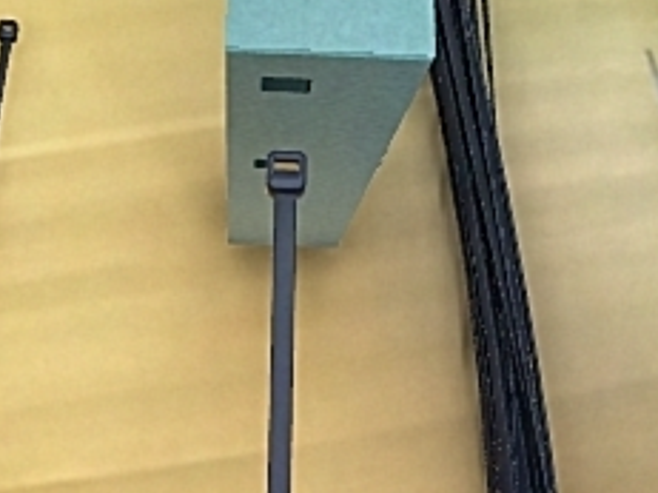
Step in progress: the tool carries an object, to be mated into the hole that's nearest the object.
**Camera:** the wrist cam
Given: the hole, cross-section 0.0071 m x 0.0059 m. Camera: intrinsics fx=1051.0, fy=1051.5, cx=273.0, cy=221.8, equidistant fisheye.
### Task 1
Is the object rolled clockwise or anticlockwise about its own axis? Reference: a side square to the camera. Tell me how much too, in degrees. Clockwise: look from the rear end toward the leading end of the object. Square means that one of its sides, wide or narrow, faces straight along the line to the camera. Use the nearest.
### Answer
Unclear from this view: probably between 7° clockwise and 27° anticlockwise. I'd look again from closer, or from another side.
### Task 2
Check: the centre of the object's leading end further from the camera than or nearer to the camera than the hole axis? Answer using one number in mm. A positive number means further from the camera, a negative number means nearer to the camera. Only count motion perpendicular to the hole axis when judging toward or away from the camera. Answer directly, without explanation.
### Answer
-7
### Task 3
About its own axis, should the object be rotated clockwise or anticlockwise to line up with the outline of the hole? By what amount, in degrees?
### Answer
Can't tell exactly from this view: somewhere between 28° clockwise and 6° anticlockwise. I'd look again from closer, or from another side.
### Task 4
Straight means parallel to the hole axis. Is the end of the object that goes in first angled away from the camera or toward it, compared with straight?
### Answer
away
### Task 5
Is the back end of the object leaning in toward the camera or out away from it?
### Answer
toward
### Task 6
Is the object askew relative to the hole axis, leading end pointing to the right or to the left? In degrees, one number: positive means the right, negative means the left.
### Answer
0
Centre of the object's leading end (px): (286, 155)
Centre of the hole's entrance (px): (285, 85)
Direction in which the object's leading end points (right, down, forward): [0.02, -0.95, 0.32]
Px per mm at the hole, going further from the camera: 2.5
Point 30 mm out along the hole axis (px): (280, 299)
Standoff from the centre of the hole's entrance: 12 mm
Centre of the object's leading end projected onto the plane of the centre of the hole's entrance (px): (288, 67)
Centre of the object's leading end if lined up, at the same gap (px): (283, 169)
